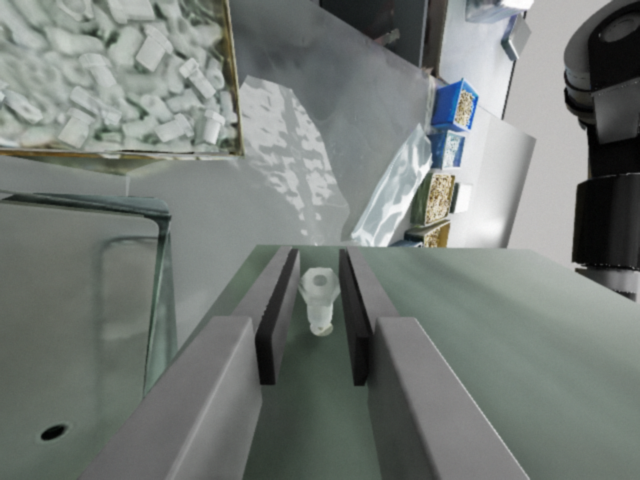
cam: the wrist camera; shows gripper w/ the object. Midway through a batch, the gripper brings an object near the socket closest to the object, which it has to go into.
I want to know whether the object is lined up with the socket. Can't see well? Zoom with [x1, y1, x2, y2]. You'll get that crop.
[240, 240, 380, 380]
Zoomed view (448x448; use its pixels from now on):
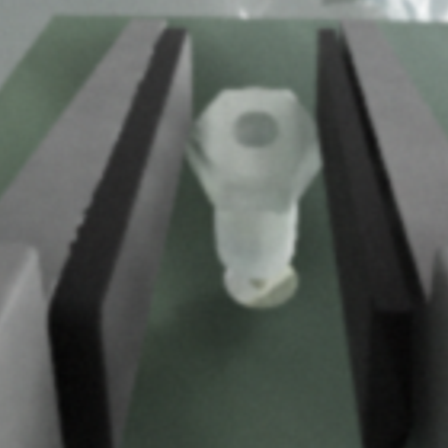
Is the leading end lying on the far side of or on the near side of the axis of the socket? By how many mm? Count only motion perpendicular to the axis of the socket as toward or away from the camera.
3.7 mm to the near side
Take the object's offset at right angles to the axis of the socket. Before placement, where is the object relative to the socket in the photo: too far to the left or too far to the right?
It's too far to the left.
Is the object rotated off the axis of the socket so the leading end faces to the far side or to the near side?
Far side
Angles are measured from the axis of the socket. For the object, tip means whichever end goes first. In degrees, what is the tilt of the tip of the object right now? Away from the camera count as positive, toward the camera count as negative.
+14°
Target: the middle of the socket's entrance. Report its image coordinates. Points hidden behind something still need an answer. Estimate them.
[261, 277]
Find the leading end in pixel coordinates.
[255, 245]
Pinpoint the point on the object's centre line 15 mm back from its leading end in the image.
[255, 180]
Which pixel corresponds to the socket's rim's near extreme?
[261, 308]
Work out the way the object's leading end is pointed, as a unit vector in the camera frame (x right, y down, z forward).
[0.00, 0.78, 0.62]
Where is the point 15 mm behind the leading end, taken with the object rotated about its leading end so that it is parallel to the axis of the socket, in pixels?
[255, 159]
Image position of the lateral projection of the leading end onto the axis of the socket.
[261, 226]
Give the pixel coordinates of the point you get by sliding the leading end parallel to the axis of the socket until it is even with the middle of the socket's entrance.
[255, 297]
